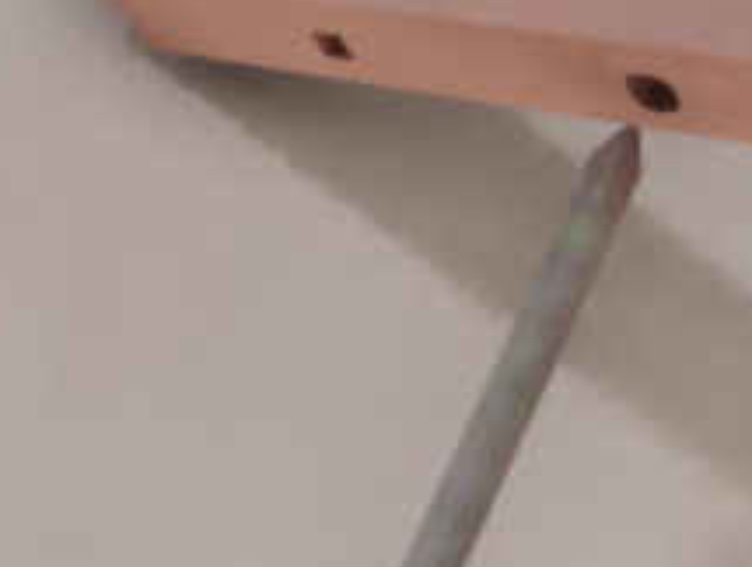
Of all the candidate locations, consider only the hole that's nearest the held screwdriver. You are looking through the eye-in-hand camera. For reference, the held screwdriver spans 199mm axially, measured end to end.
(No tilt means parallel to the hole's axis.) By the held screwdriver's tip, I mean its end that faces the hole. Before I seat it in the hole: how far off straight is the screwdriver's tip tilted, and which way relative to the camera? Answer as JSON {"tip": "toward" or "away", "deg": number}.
{"tip": "away", "deg": 15}

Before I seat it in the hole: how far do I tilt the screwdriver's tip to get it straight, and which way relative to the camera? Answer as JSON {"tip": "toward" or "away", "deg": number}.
{"tip": "toward", "deg": 15}

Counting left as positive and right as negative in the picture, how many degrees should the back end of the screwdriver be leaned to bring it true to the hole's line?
3°

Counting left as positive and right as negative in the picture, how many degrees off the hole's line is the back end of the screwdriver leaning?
-3°

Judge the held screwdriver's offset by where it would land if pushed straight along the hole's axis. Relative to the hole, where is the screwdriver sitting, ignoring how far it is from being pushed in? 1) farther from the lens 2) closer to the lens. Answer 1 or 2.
1

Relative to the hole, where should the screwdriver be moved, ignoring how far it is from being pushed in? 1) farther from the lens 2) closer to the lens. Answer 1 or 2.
2
